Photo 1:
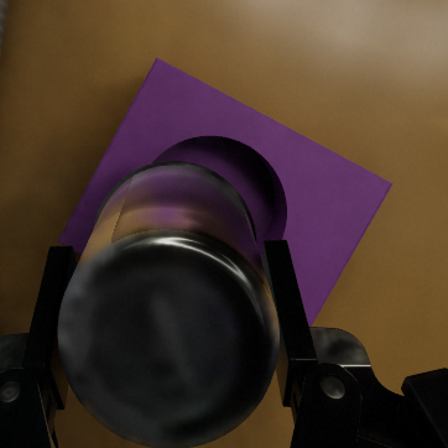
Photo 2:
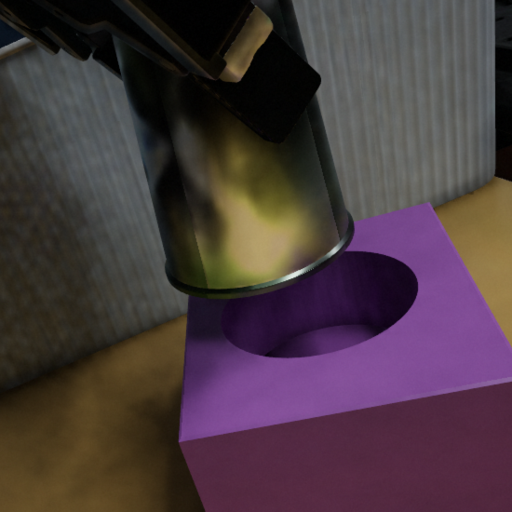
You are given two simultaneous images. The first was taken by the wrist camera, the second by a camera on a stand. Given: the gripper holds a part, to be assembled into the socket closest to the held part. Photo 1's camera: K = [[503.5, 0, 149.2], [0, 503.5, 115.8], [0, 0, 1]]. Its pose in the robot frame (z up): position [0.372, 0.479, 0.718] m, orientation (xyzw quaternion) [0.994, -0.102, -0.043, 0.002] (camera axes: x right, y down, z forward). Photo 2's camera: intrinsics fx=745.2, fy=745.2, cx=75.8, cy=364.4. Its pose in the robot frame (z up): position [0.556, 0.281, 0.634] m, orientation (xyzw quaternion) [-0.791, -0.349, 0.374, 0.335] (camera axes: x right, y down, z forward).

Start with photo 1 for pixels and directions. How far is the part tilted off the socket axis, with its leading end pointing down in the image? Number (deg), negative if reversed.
1
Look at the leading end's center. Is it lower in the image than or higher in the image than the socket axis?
Lower
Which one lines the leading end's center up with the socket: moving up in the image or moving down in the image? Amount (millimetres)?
Up, 8.8 mm
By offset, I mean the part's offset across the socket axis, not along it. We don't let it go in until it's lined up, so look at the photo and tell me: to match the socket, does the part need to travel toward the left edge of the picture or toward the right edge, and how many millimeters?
Toward the right edge, 15.6 mm
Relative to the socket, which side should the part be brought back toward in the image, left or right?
Right
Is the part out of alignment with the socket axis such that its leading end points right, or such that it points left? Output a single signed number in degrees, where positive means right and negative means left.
-1
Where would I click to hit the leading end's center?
(173, 242)
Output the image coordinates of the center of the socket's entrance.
(210, 211)
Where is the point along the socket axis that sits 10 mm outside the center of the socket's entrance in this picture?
(211, 215)
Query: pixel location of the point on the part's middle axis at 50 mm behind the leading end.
(170, 282)
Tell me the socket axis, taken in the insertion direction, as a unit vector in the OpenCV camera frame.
[0.08, -0.01, 1.00]
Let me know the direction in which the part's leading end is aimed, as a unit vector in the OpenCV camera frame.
[0.06, 0.00, 1.00]
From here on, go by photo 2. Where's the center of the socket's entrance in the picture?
(314, 300)
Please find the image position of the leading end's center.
(256, 246)
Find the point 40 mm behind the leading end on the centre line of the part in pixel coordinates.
(229, 141)
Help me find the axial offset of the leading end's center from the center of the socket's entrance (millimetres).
21.5 mm
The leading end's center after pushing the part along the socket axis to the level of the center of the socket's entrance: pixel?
(269, 297)
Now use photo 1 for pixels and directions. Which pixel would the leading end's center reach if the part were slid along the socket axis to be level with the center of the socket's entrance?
(175, 229)
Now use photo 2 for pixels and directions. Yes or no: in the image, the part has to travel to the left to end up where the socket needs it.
No
